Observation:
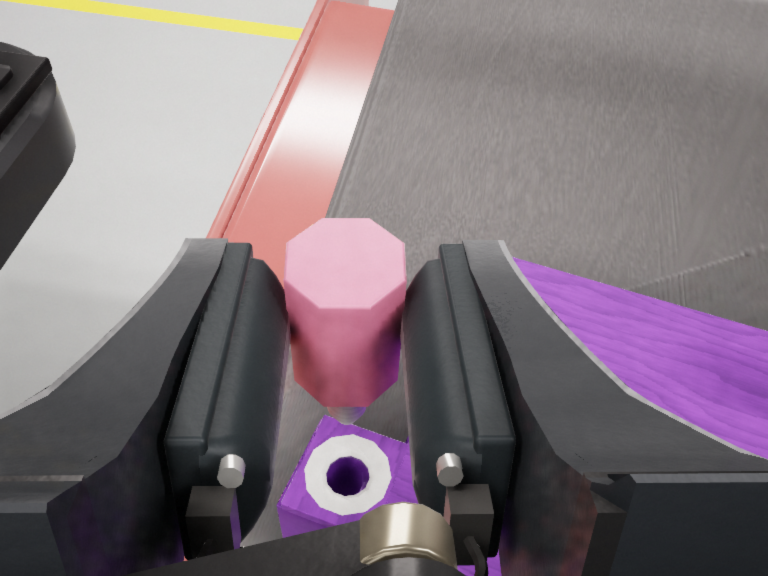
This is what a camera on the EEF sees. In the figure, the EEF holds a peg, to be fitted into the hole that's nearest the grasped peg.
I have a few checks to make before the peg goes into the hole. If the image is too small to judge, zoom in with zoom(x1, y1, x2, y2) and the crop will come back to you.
zoom(220, 280, 450, 510)
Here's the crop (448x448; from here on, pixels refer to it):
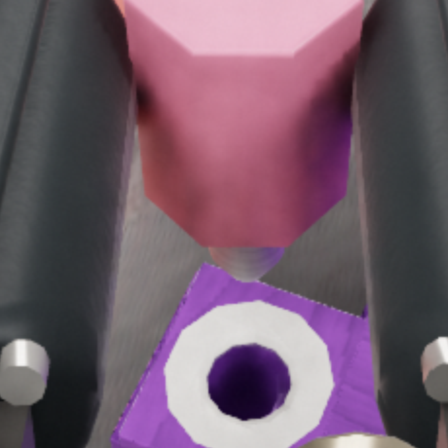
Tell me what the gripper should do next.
Move the peg 3.9 mm to the near side. Then slide it straight in.
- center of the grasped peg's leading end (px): (247, 265)
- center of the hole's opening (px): (248, 376)
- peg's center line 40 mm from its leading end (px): (245, 35)
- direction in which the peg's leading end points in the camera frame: [-0.03, 0.63, 0.78]
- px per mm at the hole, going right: 8.7
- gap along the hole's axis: 18.4 mm
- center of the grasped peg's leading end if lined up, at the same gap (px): (247, 298)
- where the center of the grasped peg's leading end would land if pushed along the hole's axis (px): (248, 345)
